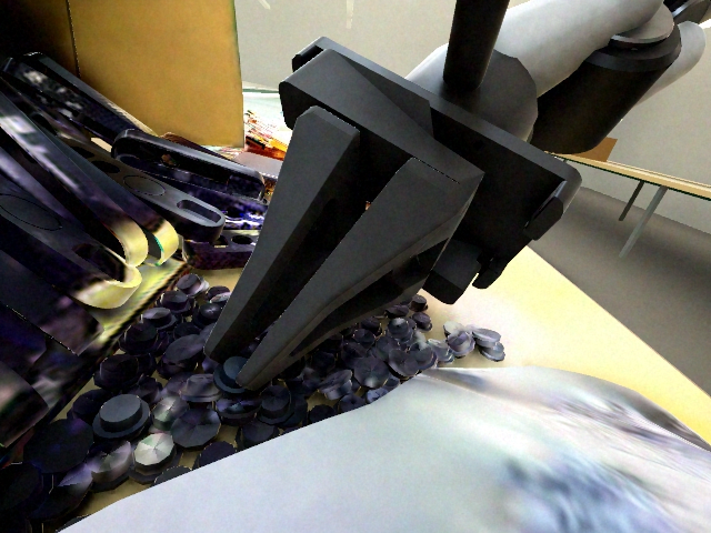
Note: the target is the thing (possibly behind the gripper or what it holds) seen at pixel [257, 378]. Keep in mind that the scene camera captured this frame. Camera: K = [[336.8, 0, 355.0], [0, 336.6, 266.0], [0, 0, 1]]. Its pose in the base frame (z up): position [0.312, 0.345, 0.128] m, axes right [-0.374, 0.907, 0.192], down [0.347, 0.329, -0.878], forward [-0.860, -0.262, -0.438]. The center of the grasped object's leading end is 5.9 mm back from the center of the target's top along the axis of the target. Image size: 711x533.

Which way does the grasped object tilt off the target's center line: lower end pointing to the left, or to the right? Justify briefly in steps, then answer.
Lower end at x=234, y=378
10 mm back along its center line: x=243, y=356
If it were straight, that would be at x=235, y=354
The difference has a component of 8.2 px to the right
At about 3.47 px/mm, that's 8.2 / 3.47 = 2.4 mm
Its back end leans asin(2.4 / 10) = 14° that way, so its lower end points to the left
Answer: Left
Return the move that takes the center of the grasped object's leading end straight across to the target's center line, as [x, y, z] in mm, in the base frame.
[-8.6, 2.9, 0.0]
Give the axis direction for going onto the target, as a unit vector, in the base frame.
[0.00, 0.00, -1.00]
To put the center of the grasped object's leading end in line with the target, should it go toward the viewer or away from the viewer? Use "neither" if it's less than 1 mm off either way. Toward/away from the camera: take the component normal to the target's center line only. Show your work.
Lower end at x=234, y=378, target at x=257, y=378
Gap along the axis ≈ 5.9 mm
Pushed straight on, it lands at x=233, y=391
Its miss has a component of 12.3 px toward the viewer
Scale that way ≈ 2.32 px/mm
Offset = 12.3 / 2.32 = 5.3 mm
Answer: Away
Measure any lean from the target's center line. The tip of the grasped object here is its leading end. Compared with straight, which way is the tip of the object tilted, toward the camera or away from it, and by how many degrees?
Away from the camera, 5°
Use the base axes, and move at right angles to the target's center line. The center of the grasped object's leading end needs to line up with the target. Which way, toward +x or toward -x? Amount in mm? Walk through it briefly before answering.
Move to the right ≈ 7.3 mm, along [-0.58, 0.81, 0.00]
Move away from the viewer ≈ 5.3 mm, along [-0.81, -0.58, 0.00]
x: 7.3 × -0.58 + 5.3 × -0.81 = -8.5 mm
Answer: -x, 8.5 mm
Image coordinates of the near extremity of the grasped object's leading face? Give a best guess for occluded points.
x=232, y=395
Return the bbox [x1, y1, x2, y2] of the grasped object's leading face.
[212, 361, 254, 395]
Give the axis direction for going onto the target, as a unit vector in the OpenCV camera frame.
[-0.19, 0.88, 0.44]
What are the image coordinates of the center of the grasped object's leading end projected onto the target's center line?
x=258, y=365
